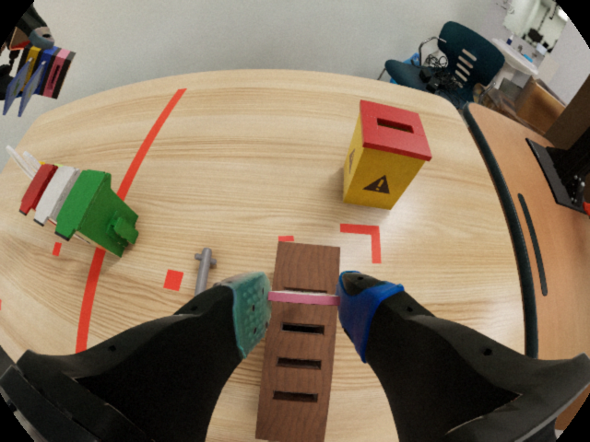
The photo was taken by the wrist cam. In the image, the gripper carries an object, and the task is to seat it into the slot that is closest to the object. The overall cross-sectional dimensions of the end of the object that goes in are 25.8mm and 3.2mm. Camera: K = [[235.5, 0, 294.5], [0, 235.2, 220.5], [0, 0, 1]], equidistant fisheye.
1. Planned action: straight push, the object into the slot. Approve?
Not yet. Tilt the object's rear end 4.3° to the right and 10.0° toward the top of the picture, pivoting on its lower end. Then guide it straight in.
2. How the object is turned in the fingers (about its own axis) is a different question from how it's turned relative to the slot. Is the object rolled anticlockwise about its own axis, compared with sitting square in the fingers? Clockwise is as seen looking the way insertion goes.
No
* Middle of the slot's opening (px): (305,294)
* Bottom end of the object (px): (305,294)
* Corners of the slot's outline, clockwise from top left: (284,287), (326,291), (326,300), (283,296)
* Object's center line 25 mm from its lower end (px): (304,295)
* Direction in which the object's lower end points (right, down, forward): [0.05, 0.28, 0.96]
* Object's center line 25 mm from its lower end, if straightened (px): (308,287)
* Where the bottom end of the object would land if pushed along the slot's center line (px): (304,294)
